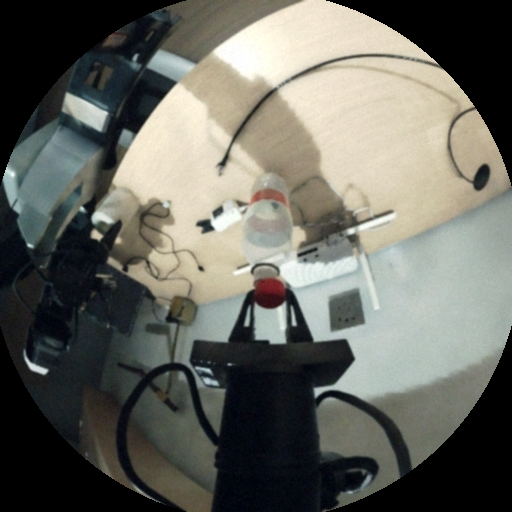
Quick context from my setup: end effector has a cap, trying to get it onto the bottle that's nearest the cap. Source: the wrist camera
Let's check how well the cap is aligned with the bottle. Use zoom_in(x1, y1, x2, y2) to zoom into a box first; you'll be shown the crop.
zoom_in(200, 260, 300, 360)
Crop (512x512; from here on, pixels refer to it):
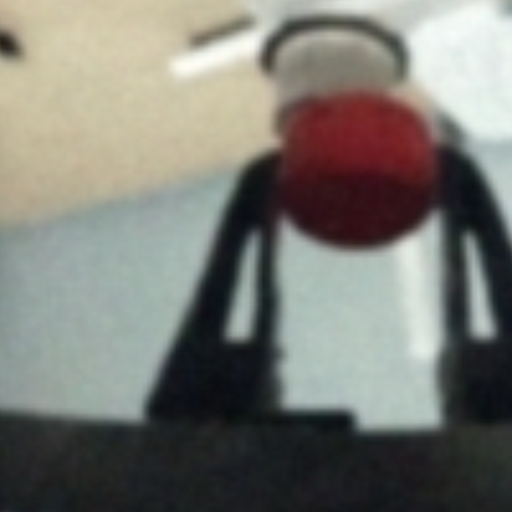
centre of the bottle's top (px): [331, 126]
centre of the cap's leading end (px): [357, 144]
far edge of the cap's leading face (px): [355, 191]
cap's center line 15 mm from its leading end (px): [359, 204]
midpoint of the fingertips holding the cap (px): [358, 169]
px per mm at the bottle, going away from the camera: 2.4
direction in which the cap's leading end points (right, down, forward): [0.03, -0.64, 0.77]
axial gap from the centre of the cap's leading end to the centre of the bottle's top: 5.1 mm
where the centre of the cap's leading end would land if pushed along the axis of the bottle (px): [358, 122]
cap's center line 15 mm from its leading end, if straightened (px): [354, 212]
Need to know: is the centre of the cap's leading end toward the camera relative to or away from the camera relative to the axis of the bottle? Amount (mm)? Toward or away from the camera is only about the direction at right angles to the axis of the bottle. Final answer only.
toward, 2.1 mm
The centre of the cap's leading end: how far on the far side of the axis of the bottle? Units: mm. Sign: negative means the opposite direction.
-2.1
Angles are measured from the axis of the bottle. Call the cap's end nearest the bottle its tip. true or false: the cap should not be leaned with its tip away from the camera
true
